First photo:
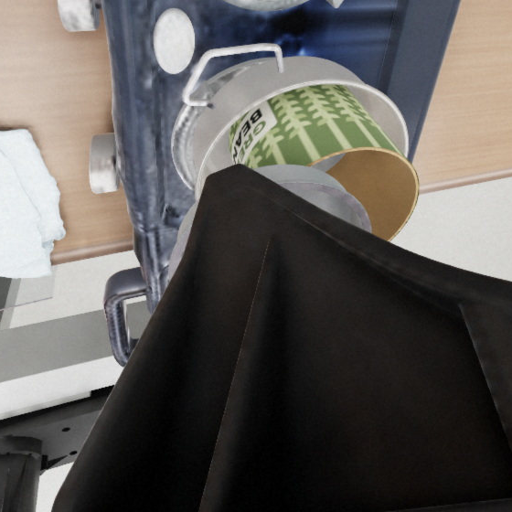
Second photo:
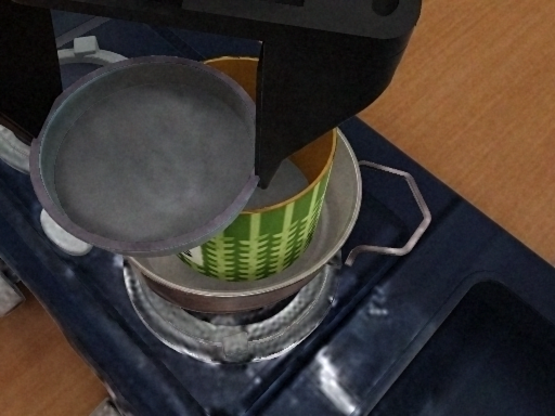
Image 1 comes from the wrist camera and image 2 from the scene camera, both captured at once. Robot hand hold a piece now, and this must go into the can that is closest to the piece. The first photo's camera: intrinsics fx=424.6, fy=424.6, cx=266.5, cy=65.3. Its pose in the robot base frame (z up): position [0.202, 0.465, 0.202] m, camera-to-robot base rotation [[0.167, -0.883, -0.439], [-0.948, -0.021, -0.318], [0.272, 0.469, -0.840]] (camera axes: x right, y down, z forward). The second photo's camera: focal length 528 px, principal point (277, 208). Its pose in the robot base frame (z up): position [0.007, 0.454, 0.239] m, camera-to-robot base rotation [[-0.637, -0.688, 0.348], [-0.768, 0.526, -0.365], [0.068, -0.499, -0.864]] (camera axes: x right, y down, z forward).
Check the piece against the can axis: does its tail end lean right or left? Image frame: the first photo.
Left
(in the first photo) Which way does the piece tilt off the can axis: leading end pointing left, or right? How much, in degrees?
Right, 3 degrees
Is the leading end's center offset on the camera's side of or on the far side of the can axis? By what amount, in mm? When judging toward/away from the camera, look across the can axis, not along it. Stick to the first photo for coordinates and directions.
Camera's side, 15 mm
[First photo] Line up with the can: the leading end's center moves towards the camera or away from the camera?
Away
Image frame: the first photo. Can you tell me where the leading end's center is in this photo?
(267, 232)
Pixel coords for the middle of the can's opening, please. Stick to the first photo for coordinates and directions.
(340, 216)
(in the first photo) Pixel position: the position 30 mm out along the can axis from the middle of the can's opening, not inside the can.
(382, 292)
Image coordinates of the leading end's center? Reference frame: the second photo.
(156, 164)
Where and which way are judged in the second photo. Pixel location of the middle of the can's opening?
(238, 128)
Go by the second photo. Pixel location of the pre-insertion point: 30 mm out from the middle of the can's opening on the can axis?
(239, 57)
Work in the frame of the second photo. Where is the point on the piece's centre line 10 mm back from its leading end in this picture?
(150, 145)
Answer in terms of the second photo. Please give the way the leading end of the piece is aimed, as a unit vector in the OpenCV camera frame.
[-0.03, 0.46, 0.89]
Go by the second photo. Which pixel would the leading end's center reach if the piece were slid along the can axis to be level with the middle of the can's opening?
(158, 172)
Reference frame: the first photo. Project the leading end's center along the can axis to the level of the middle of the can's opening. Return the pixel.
(264, 222)
